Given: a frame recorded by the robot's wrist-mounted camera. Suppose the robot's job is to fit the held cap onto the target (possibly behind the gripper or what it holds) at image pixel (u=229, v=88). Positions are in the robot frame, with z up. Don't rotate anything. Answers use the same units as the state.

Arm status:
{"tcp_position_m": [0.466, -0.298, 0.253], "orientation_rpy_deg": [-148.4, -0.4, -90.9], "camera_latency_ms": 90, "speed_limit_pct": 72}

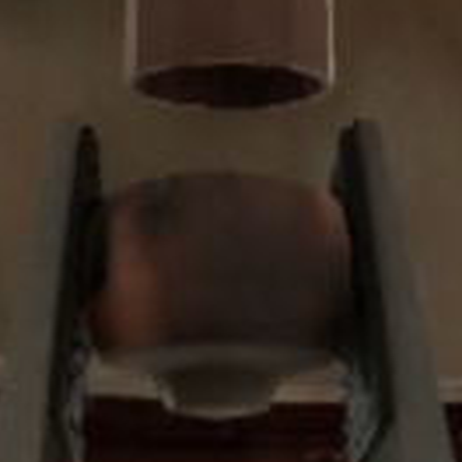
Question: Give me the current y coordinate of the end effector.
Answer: -0.298 m

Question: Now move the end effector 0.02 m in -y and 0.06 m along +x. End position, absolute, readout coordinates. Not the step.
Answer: [0.526, -0.318, 0.253]
